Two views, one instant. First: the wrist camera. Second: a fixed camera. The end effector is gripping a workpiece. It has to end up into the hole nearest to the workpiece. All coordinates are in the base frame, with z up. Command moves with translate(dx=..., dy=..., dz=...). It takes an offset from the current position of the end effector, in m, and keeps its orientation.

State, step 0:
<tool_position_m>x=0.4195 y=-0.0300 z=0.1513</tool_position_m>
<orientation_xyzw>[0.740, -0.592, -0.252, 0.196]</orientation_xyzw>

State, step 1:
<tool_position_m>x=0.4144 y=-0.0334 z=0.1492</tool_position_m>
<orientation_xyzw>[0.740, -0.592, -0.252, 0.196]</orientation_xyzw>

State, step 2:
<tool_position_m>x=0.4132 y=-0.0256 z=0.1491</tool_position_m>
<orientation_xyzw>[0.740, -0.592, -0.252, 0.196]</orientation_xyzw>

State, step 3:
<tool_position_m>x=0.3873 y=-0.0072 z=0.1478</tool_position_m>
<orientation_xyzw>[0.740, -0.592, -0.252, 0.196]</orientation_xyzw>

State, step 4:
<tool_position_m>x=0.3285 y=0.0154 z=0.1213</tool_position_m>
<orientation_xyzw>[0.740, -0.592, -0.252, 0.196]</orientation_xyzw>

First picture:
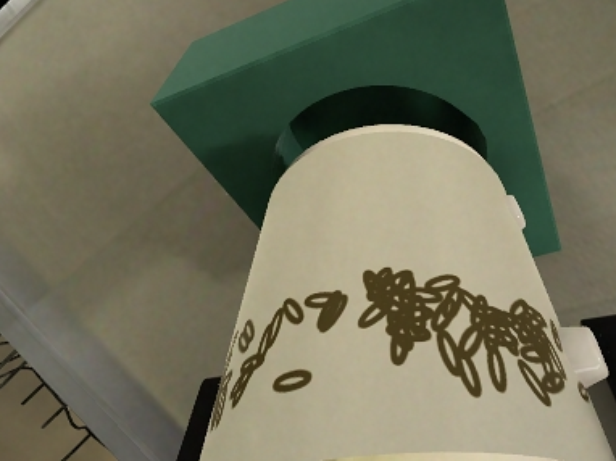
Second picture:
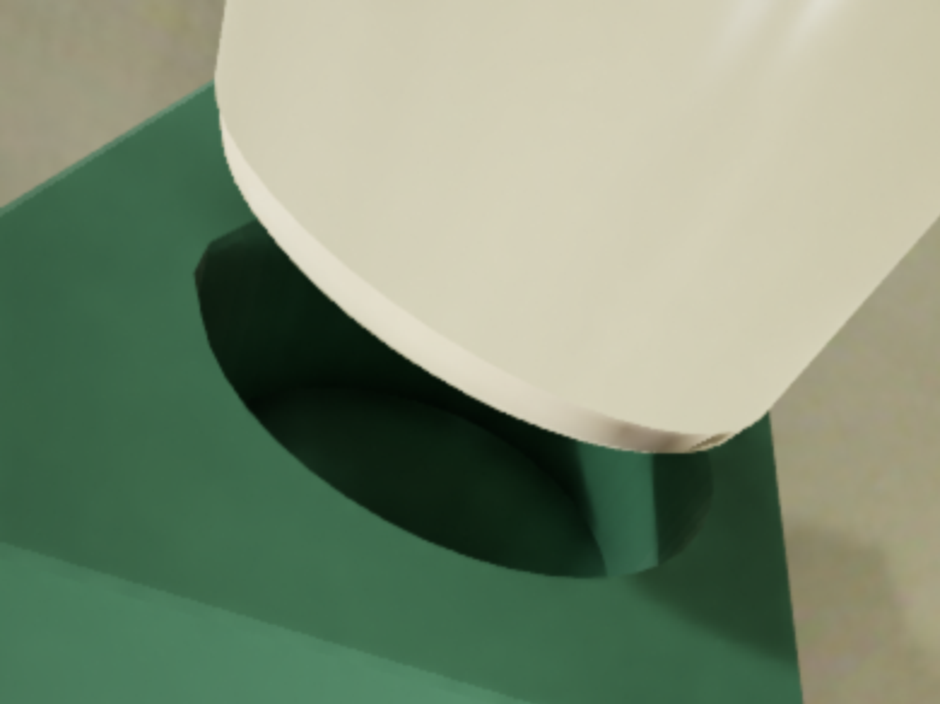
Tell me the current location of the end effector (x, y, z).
x=0.3285 y=0.0154 z=0.1213
